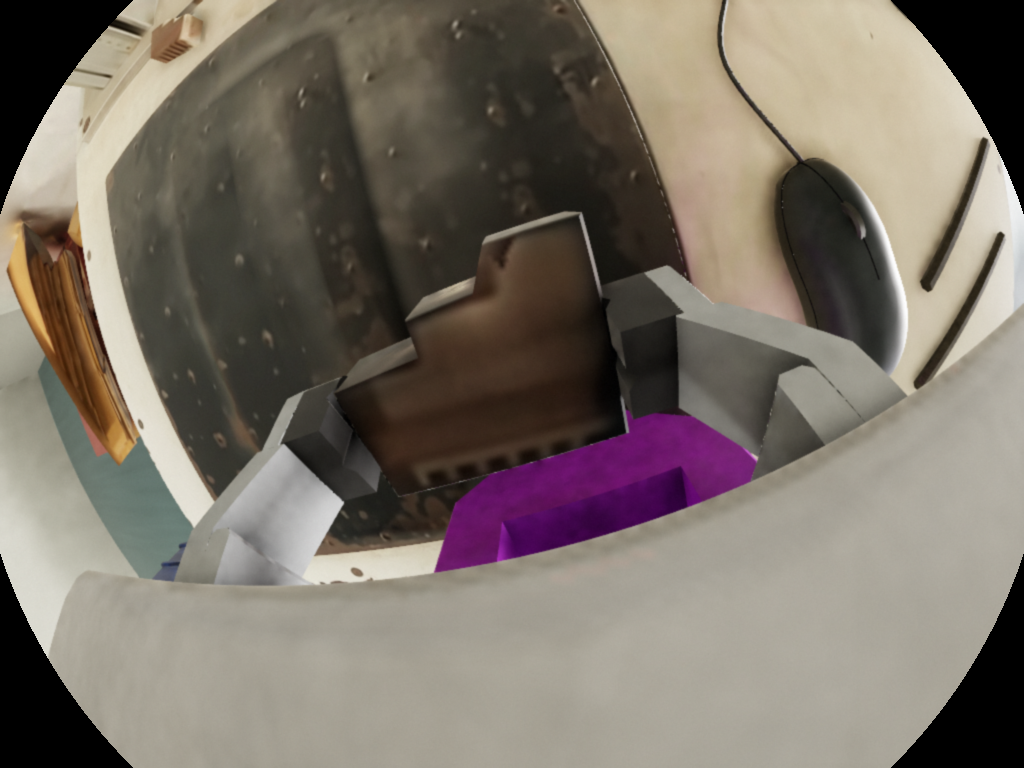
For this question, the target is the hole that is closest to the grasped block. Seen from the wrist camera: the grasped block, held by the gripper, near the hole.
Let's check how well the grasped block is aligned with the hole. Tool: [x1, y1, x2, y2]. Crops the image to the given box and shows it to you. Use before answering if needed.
[240, 220, 730, 710]
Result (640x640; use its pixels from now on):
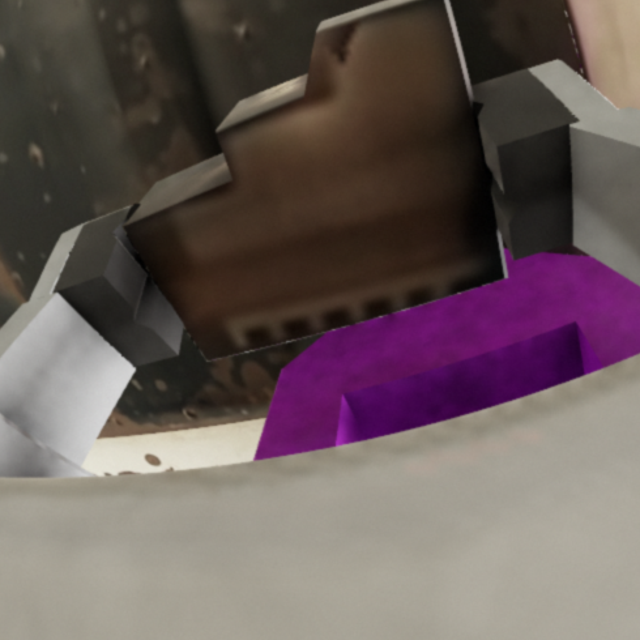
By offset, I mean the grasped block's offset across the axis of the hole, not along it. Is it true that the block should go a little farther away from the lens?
Yes
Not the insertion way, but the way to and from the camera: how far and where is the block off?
0.6 mm too close to the camera
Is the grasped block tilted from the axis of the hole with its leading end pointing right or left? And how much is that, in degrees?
1 degree left
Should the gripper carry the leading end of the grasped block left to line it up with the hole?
no
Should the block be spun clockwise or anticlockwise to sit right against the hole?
clockwise
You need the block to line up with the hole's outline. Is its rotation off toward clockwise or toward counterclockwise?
It's off toward counterclockwise.
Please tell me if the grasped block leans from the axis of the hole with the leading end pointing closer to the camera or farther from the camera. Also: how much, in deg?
9 degrees farther
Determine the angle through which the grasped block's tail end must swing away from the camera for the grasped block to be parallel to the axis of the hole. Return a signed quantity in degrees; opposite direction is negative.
9
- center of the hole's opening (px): (463, 388)
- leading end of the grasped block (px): (348, 297)
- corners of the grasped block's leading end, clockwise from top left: (224, 305), (482, 228), (510, 280), (205, 365)
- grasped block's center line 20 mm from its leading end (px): (302, 188)
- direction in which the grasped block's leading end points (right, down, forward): [0.32, 0.84, 0.43]
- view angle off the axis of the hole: 50 degrees
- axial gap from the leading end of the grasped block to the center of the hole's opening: 27.1 mm
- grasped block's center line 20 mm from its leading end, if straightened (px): (298, 183)
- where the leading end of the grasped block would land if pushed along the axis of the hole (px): (402, 415)
